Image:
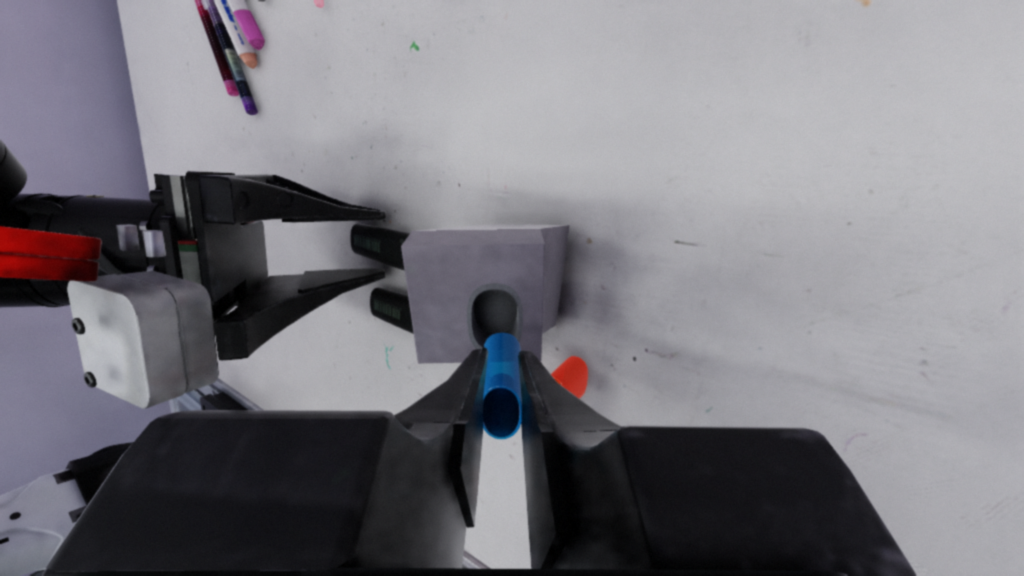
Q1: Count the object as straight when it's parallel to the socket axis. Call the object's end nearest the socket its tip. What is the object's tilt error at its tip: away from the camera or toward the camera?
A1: The tip is off by 2° toward the camera.

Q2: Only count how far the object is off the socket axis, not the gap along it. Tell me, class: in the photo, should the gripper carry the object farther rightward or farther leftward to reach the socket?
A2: It should carry it farther leftward.

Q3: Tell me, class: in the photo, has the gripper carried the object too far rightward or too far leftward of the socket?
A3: It has carried it too far rightward.

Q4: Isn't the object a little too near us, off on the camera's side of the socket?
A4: No

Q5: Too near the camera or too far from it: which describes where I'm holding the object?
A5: Too far from it.

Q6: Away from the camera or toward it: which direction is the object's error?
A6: Away from the camera.
